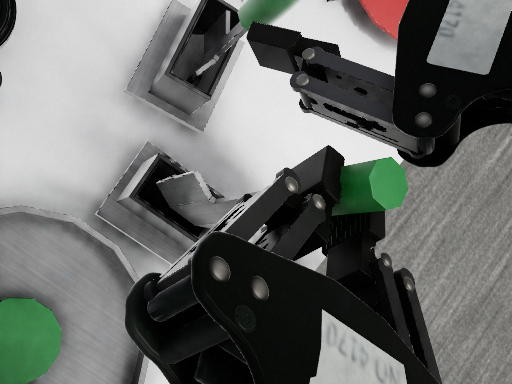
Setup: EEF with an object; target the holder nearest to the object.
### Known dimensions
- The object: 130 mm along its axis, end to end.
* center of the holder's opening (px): x=187, y=204
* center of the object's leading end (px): x=189, y=204
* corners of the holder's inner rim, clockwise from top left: x=160, y=159, x=236, y=213, x=213, y=249, x=135, y=195
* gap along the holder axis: 3 mm
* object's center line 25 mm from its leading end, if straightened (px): x=205, y=201
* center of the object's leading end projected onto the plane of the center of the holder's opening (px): x=187, y=204
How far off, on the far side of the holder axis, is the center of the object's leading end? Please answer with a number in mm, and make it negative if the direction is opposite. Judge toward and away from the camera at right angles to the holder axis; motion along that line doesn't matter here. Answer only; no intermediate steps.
0
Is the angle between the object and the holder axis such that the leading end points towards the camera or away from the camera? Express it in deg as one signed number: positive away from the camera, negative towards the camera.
-10
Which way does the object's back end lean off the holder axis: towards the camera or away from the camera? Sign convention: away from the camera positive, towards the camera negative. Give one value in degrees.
10
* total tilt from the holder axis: 10 degrees
